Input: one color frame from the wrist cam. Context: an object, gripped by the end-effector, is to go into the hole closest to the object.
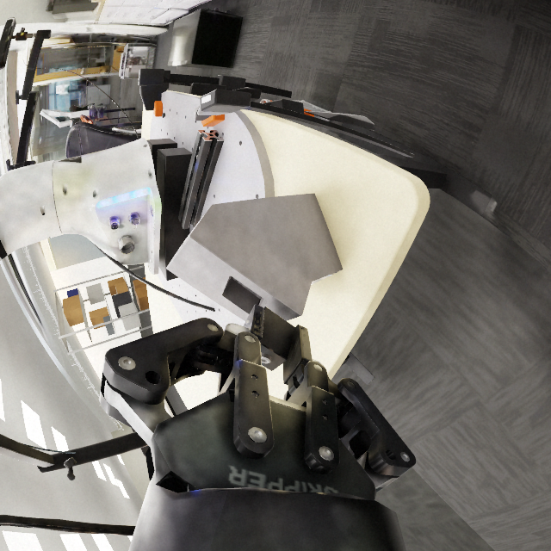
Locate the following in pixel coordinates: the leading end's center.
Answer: (273, 325)
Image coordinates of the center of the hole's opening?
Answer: (242, 298)
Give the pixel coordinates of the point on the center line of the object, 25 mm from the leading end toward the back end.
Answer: (263, 357)
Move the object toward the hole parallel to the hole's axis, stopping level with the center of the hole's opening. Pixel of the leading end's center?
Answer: (278, 312)
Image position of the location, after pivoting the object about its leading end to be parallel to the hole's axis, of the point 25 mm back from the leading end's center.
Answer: (261, 358)
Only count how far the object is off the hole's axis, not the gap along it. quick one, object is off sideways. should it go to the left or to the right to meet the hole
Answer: to the left
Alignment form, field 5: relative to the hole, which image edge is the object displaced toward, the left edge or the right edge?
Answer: Right edge
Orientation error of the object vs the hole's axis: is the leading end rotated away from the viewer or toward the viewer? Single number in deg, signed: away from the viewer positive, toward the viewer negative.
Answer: 7
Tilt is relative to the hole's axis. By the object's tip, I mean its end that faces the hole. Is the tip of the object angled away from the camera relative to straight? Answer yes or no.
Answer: yes
